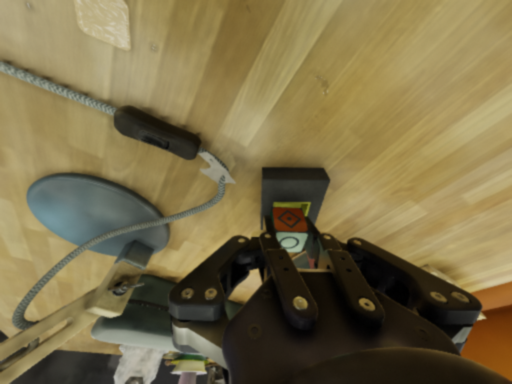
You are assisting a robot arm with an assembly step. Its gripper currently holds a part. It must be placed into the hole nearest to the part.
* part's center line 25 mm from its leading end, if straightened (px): (287,239)

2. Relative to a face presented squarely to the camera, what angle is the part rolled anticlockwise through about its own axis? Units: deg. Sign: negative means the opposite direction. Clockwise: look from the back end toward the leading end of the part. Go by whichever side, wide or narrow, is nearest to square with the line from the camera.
-18

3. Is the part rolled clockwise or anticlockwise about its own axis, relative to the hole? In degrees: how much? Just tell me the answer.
clockwise, 4 degrees
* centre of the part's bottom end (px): (283,217)
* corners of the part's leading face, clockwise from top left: (271,206), (301,207), (295,227), (267,226)
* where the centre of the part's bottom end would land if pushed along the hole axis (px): (282,211)
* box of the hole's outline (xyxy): [273, 203, 308, 224]
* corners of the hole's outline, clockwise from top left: (275,203), (308,203), (302,224), (273,224)

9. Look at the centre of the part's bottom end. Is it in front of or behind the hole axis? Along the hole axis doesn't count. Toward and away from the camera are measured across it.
in front
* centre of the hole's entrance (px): (289,214)
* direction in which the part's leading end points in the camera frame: [-0.02, -0.62, 0.78]
